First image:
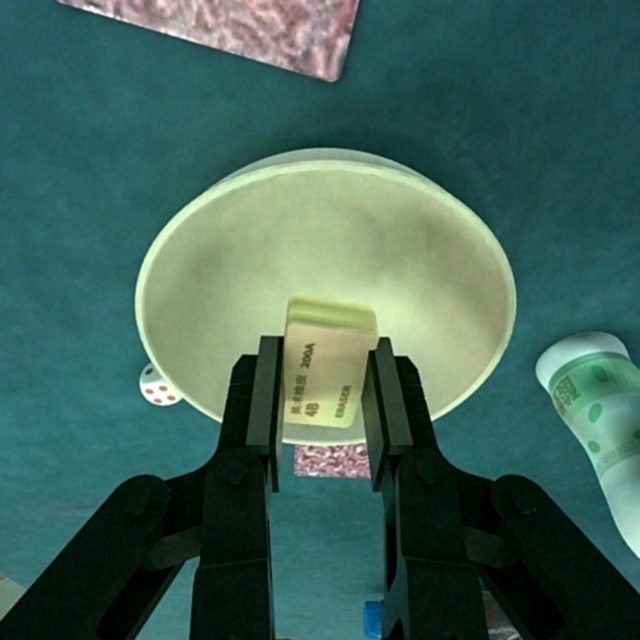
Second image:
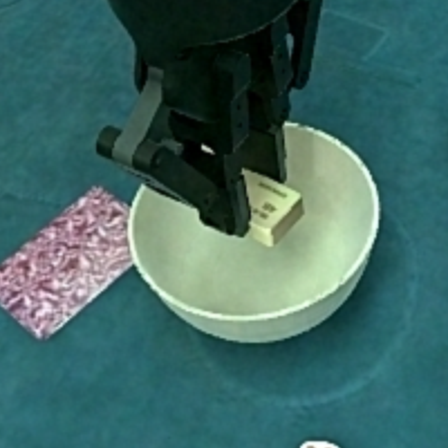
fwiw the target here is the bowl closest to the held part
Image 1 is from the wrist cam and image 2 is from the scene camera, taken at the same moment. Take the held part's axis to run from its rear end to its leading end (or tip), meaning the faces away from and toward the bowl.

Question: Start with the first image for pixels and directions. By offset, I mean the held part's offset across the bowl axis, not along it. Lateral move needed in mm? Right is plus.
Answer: 0.8 mm
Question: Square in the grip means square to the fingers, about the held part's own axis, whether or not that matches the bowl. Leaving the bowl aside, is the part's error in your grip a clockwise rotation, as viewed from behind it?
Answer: Yes
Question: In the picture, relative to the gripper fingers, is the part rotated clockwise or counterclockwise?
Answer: It's rotated clockwise.
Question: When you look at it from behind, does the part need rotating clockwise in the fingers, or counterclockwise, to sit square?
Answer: counterclockwise
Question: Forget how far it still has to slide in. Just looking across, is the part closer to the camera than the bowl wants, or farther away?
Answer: farther away
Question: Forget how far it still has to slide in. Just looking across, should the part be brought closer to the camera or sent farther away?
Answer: closer
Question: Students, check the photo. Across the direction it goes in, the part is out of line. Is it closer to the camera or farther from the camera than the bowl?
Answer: Farther
